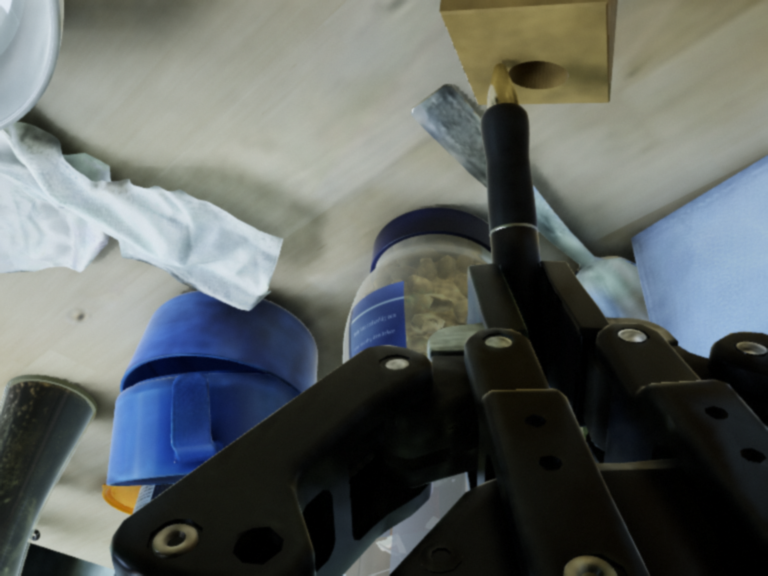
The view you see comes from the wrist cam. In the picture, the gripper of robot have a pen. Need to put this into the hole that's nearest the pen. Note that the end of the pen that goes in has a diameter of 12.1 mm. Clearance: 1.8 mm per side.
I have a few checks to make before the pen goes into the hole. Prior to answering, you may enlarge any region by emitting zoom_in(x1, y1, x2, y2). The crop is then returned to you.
zoom_in(390, 0, 630, 240)
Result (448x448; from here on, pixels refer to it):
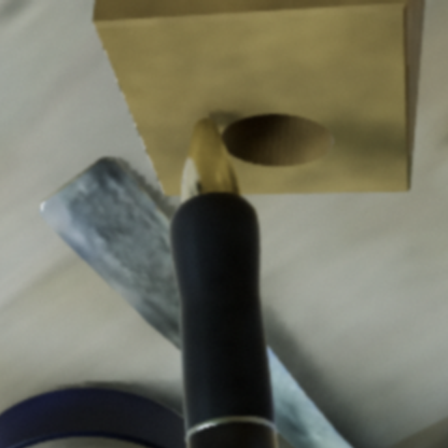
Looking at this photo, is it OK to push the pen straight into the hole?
No. Tilt the pen's rear end 10 degrees left and 7 degrees to the far side, pivoting on its leading end. Shift the pen 10.2 mm right and 6.5 mm to the far side. Then guide it straight in.
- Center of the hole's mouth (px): (276, 141)
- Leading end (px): (204, 123)
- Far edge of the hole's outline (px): (272, 166)
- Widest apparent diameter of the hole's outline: 113 px
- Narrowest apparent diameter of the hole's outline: 52 px
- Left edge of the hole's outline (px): (220, 138)
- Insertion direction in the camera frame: [0.13, -0.98, 0.17]
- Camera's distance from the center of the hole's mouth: 20.2 cm
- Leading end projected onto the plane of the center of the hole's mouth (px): (205, 115)
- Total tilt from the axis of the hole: 12 degrees
